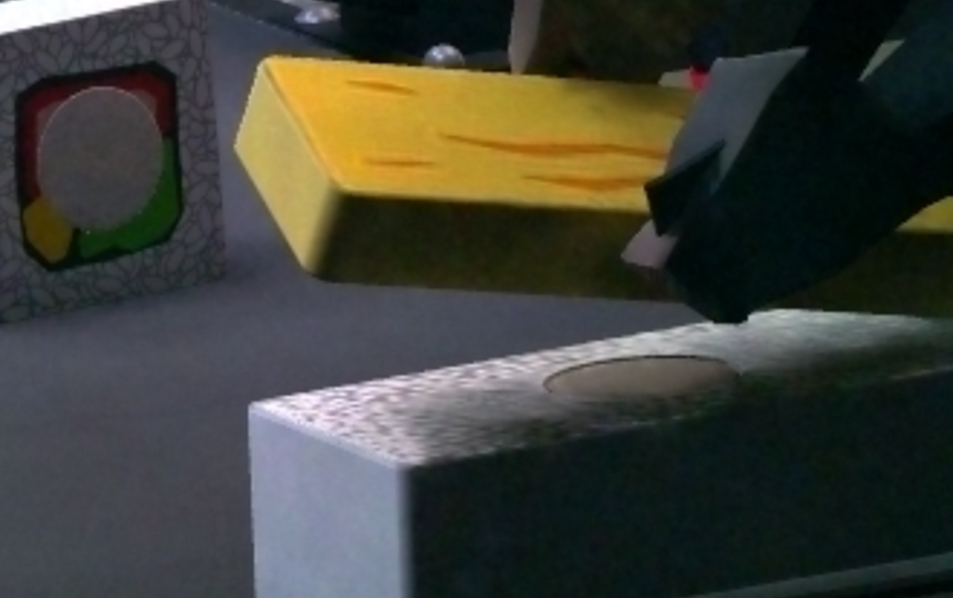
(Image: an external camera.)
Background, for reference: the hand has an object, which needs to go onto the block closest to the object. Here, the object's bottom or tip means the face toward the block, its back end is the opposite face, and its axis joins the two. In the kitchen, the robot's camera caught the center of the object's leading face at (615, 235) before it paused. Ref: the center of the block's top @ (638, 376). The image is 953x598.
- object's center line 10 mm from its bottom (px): (644, 149)
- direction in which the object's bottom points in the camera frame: [-0.25, 0.83, 0.49]
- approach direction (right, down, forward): [0.08, 0.98, 0.20]
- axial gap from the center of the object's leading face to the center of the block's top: 14.7 mm
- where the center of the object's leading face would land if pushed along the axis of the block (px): (625, 379)
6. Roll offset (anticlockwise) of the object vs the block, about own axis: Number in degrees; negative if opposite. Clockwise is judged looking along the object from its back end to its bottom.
-4
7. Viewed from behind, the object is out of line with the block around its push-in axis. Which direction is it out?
Clockwise
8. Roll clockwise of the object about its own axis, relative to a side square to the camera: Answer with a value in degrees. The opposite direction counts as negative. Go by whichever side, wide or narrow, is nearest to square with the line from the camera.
-30
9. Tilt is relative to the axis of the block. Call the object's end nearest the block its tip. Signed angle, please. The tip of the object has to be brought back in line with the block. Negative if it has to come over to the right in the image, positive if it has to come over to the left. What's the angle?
-20°
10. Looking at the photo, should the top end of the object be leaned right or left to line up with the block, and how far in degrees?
Left, 20°
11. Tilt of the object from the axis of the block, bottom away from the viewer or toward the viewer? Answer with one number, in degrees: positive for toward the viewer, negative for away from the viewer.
-18
